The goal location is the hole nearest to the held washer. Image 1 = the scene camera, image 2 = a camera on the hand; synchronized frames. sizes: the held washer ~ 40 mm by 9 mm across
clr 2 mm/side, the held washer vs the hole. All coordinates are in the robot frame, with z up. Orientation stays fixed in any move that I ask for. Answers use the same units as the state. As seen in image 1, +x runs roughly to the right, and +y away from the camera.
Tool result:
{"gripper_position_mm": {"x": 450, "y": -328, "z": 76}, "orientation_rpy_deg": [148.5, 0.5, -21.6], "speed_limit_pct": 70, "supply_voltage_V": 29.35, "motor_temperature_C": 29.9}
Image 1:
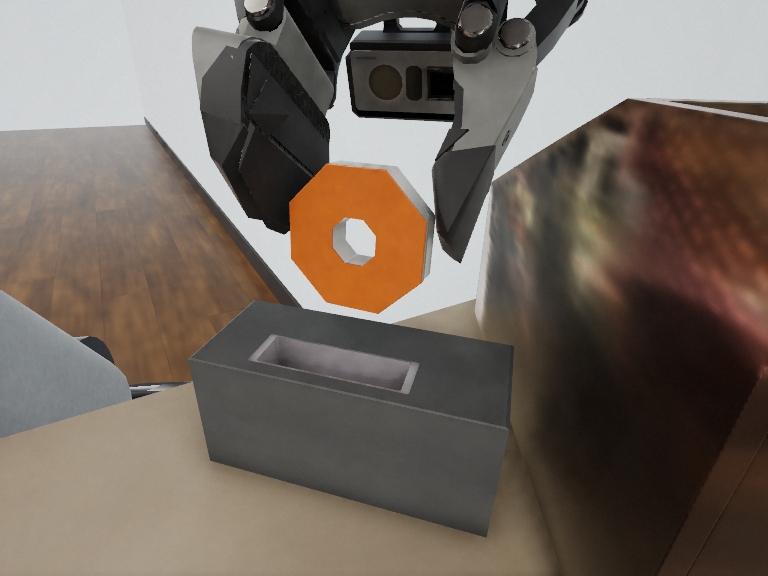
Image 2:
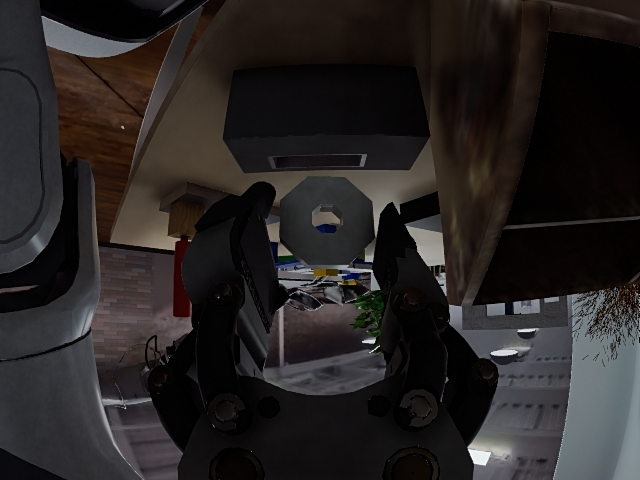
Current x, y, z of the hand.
{"x": 450, "y": -328, "z": 76}
